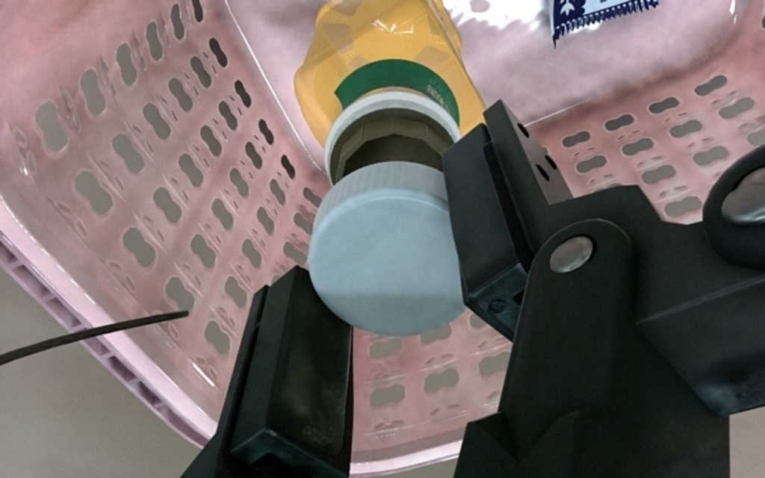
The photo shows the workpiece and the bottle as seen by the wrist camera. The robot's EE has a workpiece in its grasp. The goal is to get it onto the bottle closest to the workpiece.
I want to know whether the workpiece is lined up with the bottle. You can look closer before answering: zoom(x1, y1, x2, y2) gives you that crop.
zoom(270, 10, 630, 370)
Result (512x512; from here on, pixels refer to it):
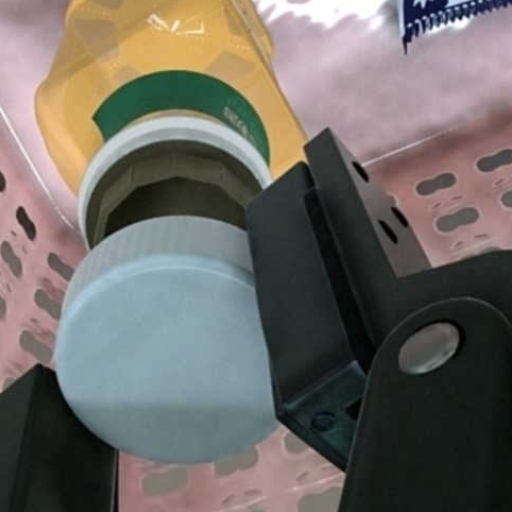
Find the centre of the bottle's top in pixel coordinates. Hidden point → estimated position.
[178, 248]
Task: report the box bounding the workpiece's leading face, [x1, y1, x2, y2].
[63, 214, 304, 421]
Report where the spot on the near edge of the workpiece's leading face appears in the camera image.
[178, 214]
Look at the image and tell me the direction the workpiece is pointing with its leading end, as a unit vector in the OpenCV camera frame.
[0.06, -0.52, 0.85]
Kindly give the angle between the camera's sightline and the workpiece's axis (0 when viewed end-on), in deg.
31.4 deg
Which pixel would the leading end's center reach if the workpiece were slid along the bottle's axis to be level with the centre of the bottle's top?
[178, 230]
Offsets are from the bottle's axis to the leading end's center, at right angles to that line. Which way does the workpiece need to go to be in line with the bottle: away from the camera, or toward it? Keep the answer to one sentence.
It needs to go away from the camera.
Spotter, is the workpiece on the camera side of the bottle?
Yes
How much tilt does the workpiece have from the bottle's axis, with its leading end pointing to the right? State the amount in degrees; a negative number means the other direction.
3.6
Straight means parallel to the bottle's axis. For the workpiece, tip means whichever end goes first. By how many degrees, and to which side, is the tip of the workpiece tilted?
3.6° to the right
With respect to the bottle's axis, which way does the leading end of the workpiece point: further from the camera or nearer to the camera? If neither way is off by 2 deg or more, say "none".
Further
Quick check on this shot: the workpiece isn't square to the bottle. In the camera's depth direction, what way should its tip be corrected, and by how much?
Toward the camera, 3.8°
